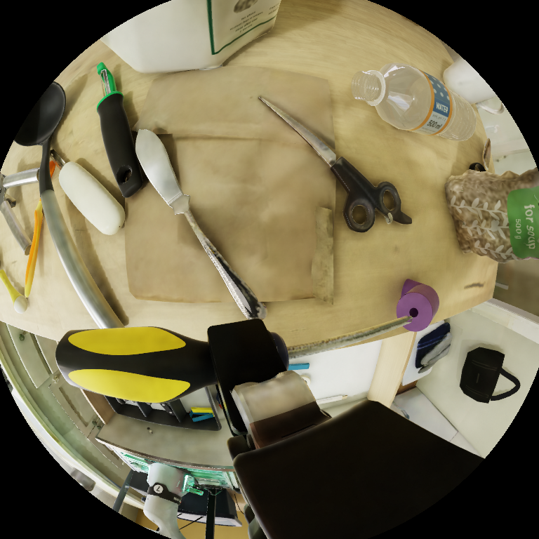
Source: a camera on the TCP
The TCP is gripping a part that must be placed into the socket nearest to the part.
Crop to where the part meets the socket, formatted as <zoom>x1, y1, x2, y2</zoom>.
<zoom>360, 270, 460, 370</zoom>
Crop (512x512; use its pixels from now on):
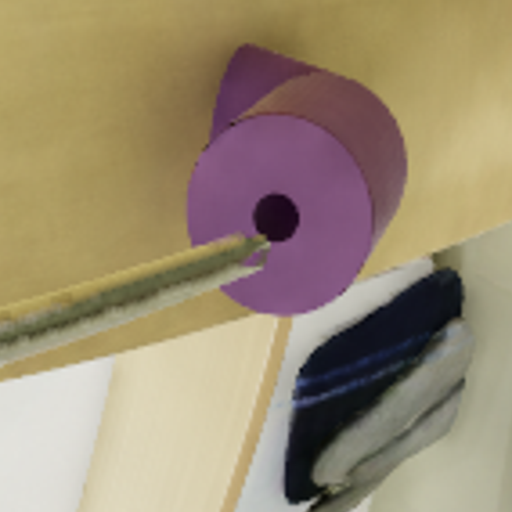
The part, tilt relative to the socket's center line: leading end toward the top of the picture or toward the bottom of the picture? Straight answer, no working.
down
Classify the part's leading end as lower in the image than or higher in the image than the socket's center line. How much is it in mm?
higher, 4.0 mm
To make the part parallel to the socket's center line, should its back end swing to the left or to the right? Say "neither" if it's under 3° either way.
right
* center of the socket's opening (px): [276, 218]
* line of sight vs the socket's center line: 26°
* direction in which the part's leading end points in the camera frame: [0.94, -0.01, 0.34]
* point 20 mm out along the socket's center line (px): [234, 262]
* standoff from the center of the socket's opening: 19.5 mm
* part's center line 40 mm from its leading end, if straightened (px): [148, 363]
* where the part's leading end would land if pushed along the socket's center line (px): [302, 202]
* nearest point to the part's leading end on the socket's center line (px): [235, 260]
